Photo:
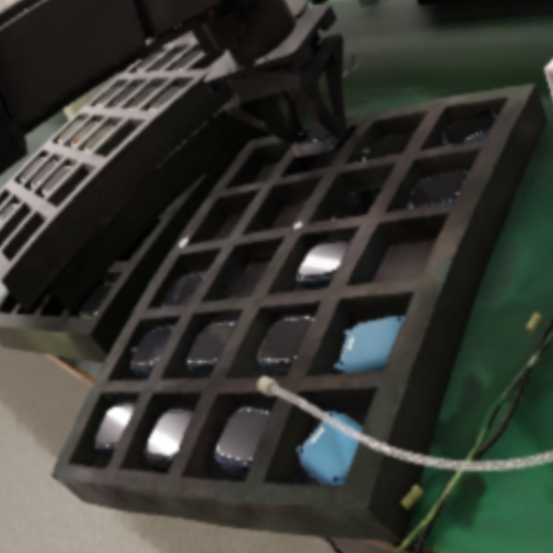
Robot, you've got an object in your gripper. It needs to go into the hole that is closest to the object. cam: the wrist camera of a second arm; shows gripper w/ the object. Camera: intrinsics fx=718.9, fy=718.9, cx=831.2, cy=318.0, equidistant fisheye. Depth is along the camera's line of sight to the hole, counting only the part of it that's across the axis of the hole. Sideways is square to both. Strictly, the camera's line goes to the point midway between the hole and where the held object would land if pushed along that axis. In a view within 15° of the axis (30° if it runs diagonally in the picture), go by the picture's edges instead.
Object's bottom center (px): (324, 145)
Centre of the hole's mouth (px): (319, 150)
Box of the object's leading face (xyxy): [298, 132, 350, 158]
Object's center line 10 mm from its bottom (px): (319, 135)
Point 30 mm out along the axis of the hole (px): (304, 121)
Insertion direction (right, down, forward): [0.03, 0.66, 0.75]
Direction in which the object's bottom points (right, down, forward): [0.04, 0.72, 0.70]
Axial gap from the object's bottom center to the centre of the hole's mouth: 3.1 mm
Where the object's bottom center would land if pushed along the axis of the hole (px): (325, 148)
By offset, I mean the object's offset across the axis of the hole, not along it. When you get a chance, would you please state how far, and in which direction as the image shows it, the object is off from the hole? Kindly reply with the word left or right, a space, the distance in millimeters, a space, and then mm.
right 5.6 mm
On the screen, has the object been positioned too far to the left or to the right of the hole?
It has been positioned too far to the right.
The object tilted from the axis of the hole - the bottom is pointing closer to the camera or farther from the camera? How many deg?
4° closer
